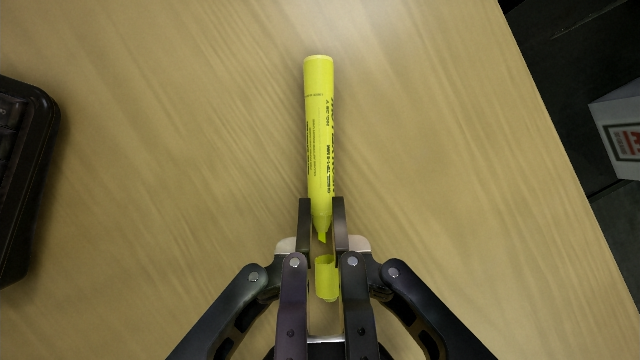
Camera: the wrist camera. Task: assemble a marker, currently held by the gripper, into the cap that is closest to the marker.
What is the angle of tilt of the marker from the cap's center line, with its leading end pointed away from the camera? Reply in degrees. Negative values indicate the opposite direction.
0
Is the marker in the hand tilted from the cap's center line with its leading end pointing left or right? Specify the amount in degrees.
6 degrees left
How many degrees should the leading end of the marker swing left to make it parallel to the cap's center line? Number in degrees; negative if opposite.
-6
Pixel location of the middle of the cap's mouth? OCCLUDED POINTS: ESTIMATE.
[325, 259]
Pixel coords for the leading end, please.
[323, 242]
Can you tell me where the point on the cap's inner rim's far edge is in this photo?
[325, 255]
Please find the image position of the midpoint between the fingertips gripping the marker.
[321, 207]
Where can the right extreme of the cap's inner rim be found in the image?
[335, 258]
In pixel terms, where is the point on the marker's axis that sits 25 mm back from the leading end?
[322, 204]
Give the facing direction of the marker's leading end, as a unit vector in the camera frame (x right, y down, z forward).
[0.02, 0.99, 0.12]
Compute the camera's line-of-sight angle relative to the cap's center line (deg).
65
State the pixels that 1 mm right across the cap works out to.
1.5
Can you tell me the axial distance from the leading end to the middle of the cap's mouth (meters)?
0.0122
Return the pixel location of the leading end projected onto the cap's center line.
[323, 241]
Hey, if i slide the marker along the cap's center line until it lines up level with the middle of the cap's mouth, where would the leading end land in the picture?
[326, 260]
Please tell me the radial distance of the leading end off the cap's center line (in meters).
0.0017
